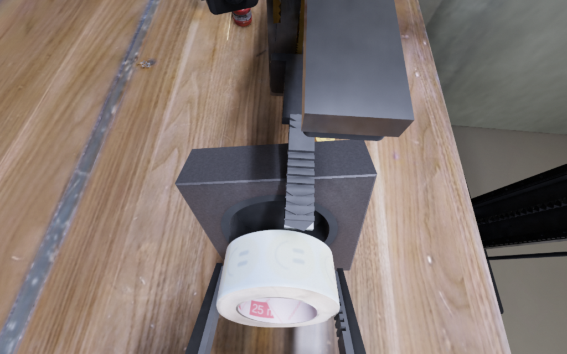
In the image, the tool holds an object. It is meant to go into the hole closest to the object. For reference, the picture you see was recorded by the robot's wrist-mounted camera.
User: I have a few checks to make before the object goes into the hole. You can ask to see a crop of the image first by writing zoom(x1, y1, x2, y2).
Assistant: zoom(170, 144, 380, 354)
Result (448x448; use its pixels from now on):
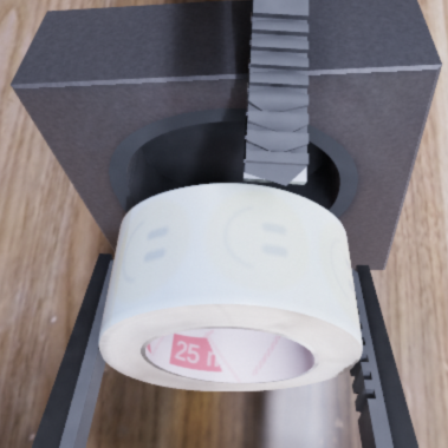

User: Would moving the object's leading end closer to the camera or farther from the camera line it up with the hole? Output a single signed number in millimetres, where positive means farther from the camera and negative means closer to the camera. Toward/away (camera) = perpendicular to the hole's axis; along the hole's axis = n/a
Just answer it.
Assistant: -3.1

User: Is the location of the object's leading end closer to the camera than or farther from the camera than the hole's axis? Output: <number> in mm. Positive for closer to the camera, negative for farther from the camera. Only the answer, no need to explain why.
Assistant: -3.1

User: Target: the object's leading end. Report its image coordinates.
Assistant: (231, 243)

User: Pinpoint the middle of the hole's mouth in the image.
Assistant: (231, 189)

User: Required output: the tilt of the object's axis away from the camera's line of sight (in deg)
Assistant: 64

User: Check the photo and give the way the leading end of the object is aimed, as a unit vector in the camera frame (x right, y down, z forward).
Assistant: [0.02, -0.70, 0.71]

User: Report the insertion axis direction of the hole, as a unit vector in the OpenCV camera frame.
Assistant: [0.02, -0.70, 0.71]

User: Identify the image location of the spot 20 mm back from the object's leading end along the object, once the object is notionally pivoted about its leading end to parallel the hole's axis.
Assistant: (228, 315)

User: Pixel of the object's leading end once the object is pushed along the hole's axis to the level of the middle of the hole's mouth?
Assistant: (233, 194)
